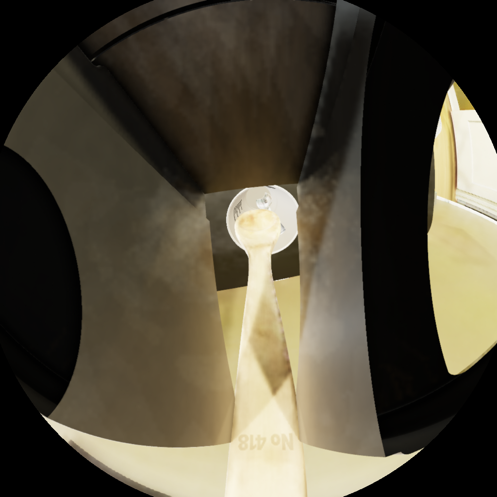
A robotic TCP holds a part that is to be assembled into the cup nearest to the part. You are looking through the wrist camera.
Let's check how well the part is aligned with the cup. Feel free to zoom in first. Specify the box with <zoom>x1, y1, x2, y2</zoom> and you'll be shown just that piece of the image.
<zoom>150, 130, 310, 290</zoom>
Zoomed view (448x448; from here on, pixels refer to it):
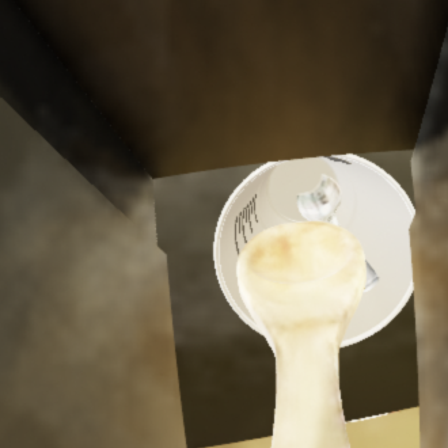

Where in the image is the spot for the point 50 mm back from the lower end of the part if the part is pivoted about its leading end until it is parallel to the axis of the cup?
(302, 264)

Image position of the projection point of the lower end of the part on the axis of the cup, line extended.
(321, 262)

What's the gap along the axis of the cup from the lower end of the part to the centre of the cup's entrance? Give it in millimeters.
9 mm

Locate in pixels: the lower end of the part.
(297, 228)

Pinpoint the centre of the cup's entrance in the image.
(320, 256)

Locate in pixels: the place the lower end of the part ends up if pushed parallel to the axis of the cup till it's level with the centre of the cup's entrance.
(296, 223)

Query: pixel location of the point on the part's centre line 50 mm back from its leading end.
(299, 268)

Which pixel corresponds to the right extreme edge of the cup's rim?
(418, 237)

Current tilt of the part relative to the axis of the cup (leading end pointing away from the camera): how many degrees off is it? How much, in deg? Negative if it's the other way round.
-2

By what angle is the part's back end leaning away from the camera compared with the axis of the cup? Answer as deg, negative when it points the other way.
2

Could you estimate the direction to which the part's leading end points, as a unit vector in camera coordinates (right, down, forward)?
[0.02, -0.46, 0.89]

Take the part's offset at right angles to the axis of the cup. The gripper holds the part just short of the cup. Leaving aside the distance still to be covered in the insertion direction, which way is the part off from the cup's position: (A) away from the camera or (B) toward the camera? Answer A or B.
B

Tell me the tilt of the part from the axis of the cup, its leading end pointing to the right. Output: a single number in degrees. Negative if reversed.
1
